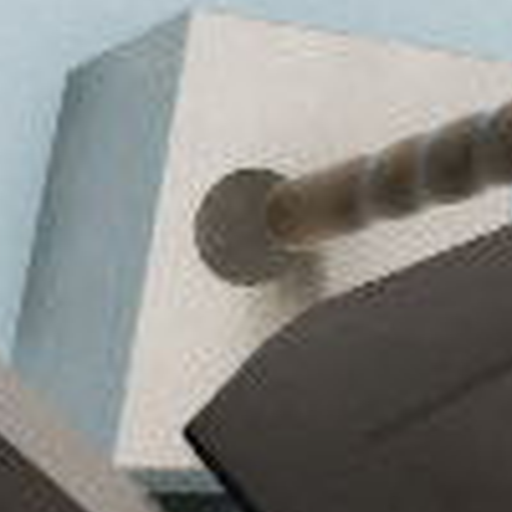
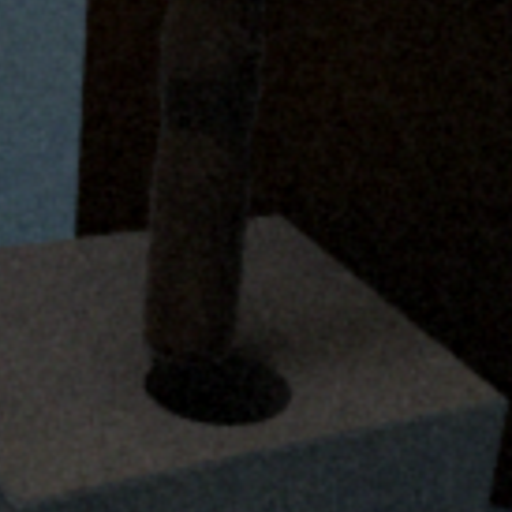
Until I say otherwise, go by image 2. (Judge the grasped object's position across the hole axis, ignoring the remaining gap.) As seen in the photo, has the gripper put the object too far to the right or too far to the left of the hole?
It has put it too far to the left.

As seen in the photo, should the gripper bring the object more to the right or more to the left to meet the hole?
It should bring it more to the right.

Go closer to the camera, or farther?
Closer.

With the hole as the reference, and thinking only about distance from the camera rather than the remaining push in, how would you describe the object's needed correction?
Closer to the camera
